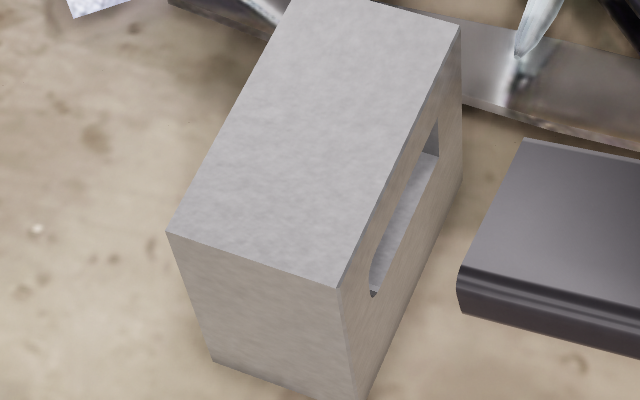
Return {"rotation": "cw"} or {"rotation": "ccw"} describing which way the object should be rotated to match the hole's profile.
{"rotation": "ccw"}

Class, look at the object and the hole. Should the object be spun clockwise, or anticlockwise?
anticlockwise

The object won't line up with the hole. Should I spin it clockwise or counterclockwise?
Spin it 4° counterclockwise.

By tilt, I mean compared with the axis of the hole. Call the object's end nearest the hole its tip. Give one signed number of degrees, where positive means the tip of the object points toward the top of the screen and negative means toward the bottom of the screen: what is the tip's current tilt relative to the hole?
-4

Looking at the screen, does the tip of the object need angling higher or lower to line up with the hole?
Higher

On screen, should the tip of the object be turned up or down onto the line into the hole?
up

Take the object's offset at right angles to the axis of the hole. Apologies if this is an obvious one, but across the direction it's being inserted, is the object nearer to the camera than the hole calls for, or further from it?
nearer

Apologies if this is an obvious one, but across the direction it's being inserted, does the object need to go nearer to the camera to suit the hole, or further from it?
further

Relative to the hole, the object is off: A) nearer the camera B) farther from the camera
A

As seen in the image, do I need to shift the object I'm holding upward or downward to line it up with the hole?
downward

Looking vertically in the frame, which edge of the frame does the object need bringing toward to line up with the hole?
The bottom edge

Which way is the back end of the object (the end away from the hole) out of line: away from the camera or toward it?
Toward it

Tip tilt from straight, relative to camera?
10° away from the camera.

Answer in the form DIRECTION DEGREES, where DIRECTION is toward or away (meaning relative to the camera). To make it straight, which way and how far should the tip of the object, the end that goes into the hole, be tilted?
toward 10
